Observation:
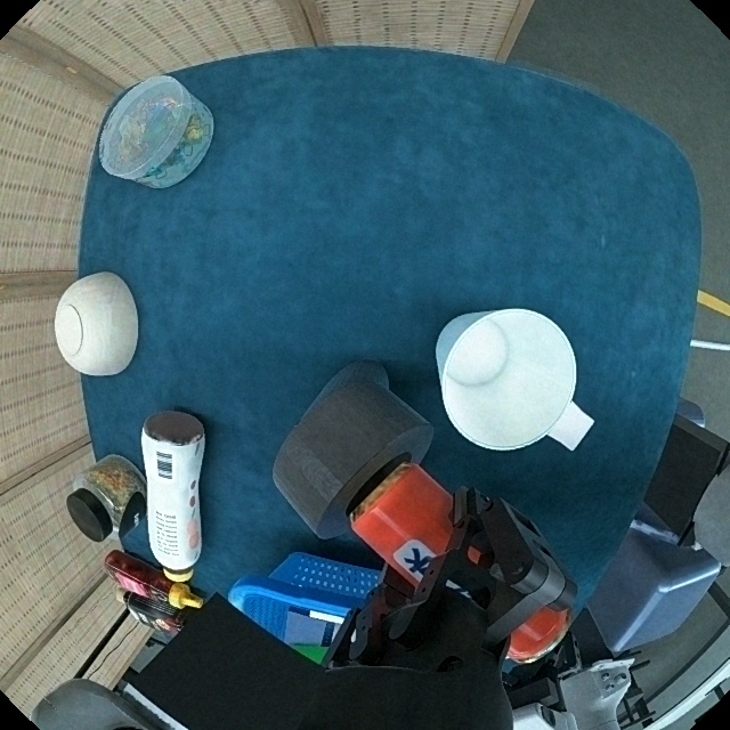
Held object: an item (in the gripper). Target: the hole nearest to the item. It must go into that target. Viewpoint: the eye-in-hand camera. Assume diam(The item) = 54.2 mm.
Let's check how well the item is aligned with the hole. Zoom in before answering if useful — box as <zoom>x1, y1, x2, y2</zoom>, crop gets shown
<zoom>230, 340, 620, 730</zoom>
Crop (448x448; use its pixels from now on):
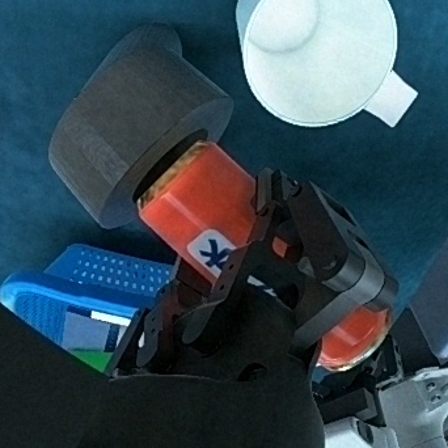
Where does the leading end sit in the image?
[168, 171]
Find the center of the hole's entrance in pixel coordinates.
[171, 167]
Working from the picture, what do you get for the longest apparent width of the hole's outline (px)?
104 px
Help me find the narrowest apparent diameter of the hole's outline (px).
26 px
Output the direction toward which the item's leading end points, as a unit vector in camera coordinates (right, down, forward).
[-0.70, -0.64, 0.30]
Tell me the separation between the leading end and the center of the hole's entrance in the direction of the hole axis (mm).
5 mm
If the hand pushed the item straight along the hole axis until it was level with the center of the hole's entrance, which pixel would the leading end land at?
[161, 164]
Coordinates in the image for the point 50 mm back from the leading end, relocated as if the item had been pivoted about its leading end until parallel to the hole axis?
[238, 237]
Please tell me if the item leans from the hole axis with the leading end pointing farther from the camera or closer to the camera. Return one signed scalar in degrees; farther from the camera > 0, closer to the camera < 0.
-13
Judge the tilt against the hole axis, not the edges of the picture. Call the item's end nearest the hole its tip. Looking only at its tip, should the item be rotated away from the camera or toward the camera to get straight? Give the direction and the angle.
Away from the camera, 13°
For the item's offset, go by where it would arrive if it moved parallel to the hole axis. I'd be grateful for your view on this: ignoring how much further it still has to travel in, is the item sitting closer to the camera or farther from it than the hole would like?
closer
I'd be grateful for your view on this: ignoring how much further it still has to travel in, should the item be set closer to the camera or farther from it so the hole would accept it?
farther
